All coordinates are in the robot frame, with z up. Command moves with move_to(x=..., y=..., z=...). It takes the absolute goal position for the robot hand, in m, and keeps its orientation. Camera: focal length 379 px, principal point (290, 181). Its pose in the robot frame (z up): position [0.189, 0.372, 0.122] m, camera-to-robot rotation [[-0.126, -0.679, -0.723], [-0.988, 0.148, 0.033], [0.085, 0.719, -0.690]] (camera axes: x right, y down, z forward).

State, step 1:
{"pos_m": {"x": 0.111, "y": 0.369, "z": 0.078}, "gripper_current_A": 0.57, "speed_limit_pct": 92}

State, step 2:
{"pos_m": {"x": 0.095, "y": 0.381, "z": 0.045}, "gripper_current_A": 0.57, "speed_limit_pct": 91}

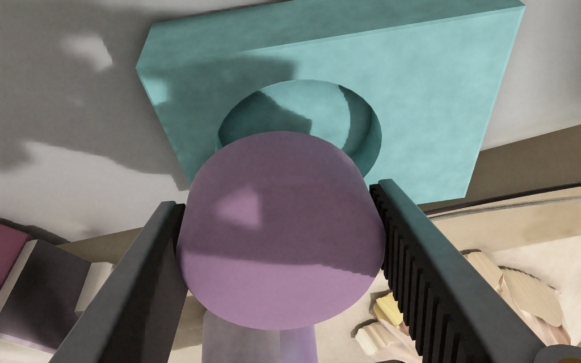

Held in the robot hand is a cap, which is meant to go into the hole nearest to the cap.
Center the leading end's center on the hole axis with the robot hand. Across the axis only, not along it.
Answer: move_to(x=0.099, y=0.372, z=0.045)
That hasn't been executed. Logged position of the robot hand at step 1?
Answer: {"x": 0.111, "y": 0.369, "z": 0.078}
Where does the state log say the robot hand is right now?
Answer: {"x": 0.095, "y": 0.381, "z": 0.045}
